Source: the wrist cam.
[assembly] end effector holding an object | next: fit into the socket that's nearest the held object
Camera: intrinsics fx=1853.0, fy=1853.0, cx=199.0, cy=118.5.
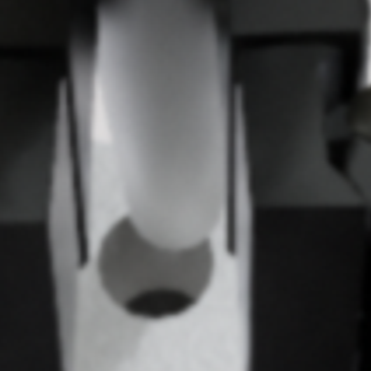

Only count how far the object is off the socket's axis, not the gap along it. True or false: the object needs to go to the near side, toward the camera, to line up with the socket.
True

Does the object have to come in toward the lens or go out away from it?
in

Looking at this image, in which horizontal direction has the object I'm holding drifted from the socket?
To the right.

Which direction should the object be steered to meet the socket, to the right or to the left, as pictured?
It should be steered to the left.

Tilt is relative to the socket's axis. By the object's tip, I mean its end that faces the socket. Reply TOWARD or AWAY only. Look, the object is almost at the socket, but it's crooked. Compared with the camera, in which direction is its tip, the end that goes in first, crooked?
AWAY

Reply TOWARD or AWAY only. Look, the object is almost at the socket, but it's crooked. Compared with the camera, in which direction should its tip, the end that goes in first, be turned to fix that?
TOWARD

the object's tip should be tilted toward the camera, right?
yes
